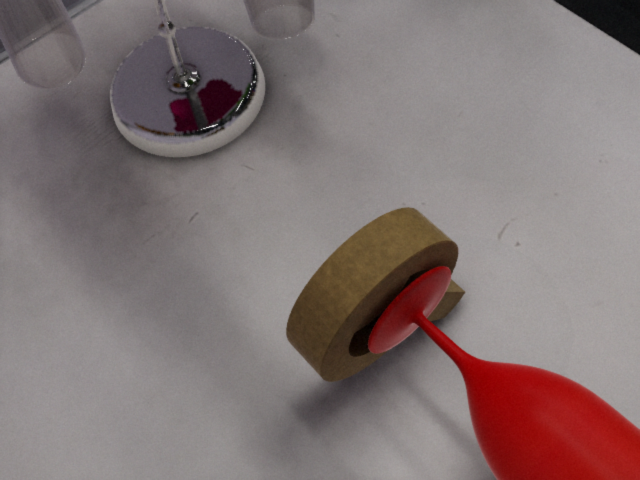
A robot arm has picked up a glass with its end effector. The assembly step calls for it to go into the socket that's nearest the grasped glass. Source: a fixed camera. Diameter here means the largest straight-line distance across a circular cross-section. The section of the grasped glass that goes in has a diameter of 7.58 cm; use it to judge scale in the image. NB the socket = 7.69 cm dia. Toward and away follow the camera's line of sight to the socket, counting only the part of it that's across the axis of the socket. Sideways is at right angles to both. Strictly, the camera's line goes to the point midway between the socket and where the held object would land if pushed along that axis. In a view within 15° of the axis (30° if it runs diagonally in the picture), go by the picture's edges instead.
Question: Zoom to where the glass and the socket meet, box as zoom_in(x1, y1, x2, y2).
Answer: zoom_in(260, 100, 640, 480)
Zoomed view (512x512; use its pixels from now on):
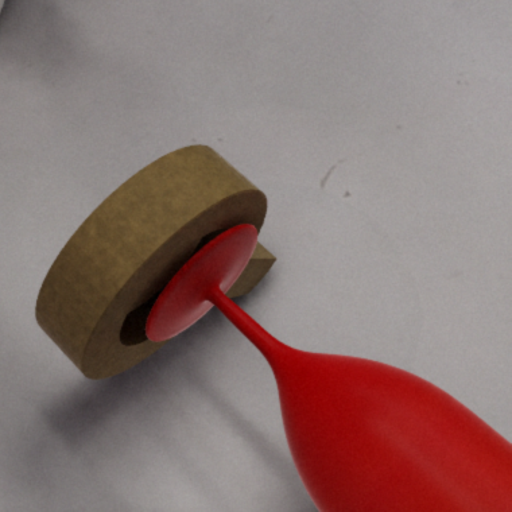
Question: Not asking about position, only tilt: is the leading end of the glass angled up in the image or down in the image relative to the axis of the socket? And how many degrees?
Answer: down, 1 degree
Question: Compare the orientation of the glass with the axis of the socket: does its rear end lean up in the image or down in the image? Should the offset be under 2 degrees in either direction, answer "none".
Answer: none
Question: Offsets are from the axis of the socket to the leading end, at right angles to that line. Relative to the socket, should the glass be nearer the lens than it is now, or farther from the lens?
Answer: Nearer
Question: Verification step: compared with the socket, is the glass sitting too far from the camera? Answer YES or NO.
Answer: YES
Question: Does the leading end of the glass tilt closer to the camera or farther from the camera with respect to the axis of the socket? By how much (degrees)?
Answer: farther, 1 degree
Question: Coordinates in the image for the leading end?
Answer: (200, 282)
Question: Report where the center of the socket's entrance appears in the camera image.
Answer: (178, 288)
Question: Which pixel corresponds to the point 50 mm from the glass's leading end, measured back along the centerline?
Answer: (275, 351)
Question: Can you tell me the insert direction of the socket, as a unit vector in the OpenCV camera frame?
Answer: [-0.65, -0.63, 0.42]
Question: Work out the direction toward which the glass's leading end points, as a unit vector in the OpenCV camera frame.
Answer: [-0.65, -0.62, 0.44]
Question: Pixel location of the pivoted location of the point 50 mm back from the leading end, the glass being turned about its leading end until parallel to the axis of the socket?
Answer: (274, 353)
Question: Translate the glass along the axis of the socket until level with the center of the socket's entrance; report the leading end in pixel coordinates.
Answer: (195, 277)
